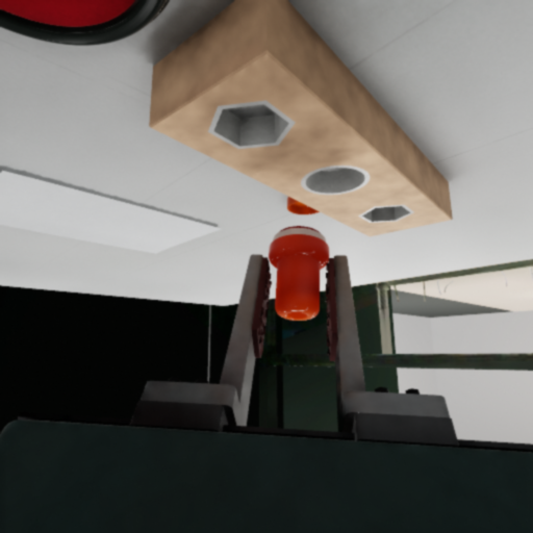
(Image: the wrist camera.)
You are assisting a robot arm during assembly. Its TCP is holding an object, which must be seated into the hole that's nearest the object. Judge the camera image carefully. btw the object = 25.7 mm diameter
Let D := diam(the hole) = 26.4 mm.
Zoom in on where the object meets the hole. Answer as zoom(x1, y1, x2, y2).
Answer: zoom(190, 110, 410, 330)
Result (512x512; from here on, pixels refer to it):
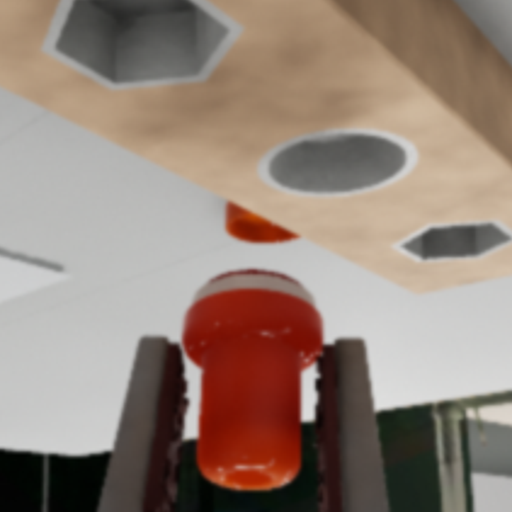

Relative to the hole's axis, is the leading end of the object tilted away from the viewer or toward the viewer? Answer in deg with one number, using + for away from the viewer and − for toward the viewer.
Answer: 13

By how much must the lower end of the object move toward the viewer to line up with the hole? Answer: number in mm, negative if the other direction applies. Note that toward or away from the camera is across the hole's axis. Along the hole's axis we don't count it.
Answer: -2.8

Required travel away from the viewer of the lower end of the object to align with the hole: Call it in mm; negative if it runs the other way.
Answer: 2.8
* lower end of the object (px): (253, 297)
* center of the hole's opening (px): (336, 165)
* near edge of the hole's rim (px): (338, 134)
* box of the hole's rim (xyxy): [268, 133, 406, 193]
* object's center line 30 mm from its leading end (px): (248, 449)
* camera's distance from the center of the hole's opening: 18.1 cm
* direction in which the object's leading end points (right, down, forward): [0.06, -0.90, 0.42]
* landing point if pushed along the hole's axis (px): (250, 165)
